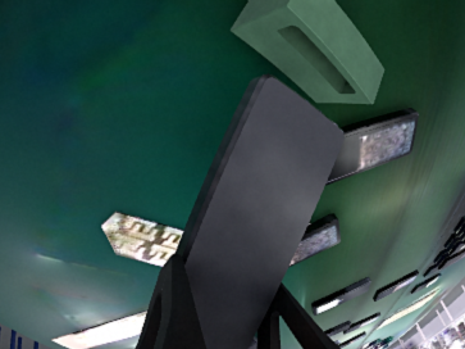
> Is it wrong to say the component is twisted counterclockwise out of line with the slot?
No
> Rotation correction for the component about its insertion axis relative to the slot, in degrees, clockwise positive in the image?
+8
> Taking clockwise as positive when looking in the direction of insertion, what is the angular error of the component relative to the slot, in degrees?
-8°
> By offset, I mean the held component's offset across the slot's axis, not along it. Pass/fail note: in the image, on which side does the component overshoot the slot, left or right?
Right
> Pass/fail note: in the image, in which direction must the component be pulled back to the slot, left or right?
Left
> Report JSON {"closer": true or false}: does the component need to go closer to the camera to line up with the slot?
{"closer": false}
